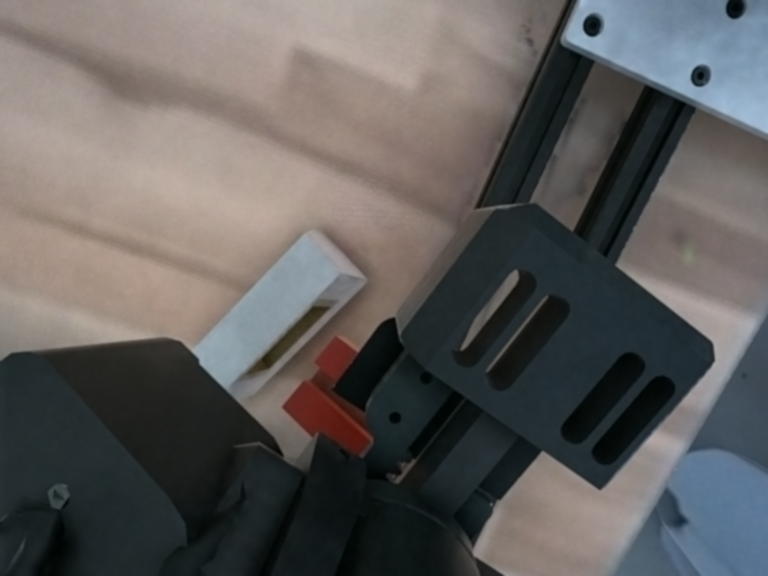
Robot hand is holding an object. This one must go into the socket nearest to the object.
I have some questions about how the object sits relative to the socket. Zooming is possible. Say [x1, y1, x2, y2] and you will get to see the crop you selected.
[170, 250, 370, 450]
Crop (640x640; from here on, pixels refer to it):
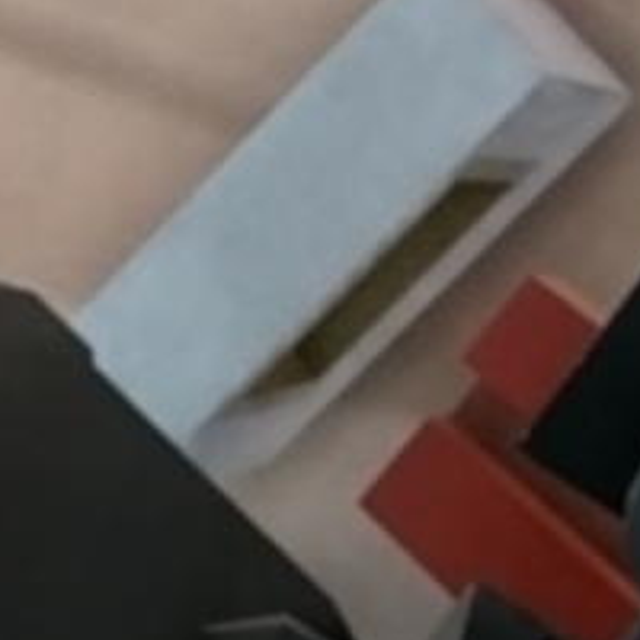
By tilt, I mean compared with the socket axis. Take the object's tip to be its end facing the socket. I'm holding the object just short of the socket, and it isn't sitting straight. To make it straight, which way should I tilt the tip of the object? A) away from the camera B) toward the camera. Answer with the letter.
B
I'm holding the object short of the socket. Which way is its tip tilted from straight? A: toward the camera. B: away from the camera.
B
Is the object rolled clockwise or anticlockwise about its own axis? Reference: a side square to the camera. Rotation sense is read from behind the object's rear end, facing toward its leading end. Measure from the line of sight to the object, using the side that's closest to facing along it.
anticlockwise
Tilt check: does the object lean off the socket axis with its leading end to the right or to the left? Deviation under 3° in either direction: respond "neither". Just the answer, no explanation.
left
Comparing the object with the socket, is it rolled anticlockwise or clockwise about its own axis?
clockwise
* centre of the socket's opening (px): [382, 287]
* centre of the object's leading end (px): [460, 382]
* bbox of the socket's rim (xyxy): [236, 179, 516, 402]
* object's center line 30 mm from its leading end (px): [616, 519]
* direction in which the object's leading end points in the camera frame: [-0.77, -0.60, 0.23]
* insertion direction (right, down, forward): [-0.67, -0.72, 0.20]
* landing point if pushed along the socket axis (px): [381, 288]
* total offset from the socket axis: 0 mm
